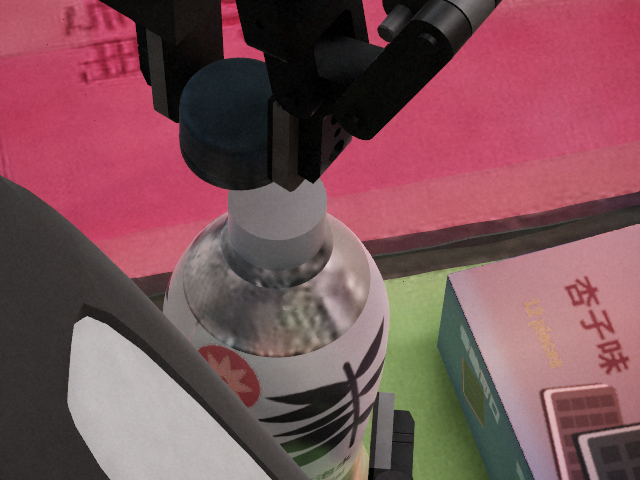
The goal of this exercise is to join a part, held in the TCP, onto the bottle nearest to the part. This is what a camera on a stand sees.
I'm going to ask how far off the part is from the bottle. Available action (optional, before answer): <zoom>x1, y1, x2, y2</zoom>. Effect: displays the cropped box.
<zoom>100, 10, 420, 330</zoom>
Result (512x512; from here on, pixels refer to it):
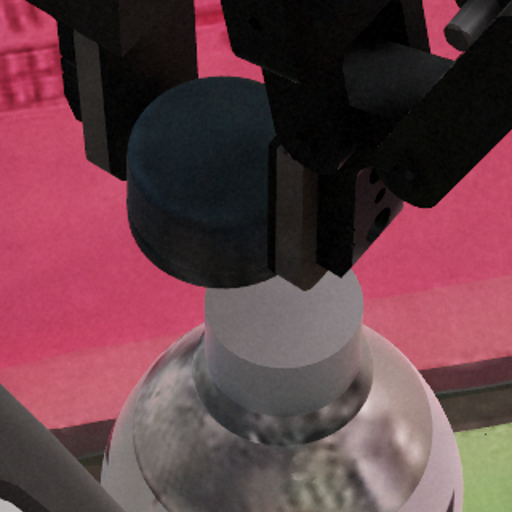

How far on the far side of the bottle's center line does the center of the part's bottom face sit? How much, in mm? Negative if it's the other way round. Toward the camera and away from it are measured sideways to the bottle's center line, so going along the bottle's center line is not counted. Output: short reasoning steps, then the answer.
Lower end at x=224, y=211, bottle at x=283, y=301
Gap along the axis ≈ 21.8 mm
Pushed straight on, it lands at x=226, y=287
Its miss has a component of 15.3 px further from the camera
Scale that way ≈ 4.85 px/mm
Offset = 15.3 / 4.85 = 3.2 mm
Final answer: +3.2

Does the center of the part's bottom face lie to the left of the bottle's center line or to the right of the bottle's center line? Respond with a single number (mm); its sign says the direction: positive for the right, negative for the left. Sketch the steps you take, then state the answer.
Lower end at x=224, y=211, bottle at x=283, y=301
Gap along the axis ≈ 21.8 mm
Pushed straight on, it lands at x=226, y=287
Its miss has a component of 57.6 px to the left
Scale that way ≈ 5.91 px/mm
Offset = 57.6 / 5.91 = 9.7 mm
Final answer: -9.7
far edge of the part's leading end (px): x=223, y=134
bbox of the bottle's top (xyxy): [206, 237, 363, 367]
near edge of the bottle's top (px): x=285, y=368
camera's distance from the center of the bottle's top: 57.8 cm
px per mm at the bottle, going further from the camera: 4.9
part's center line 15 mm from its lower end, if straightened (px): x=222, y=156
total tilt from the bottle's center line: 0°
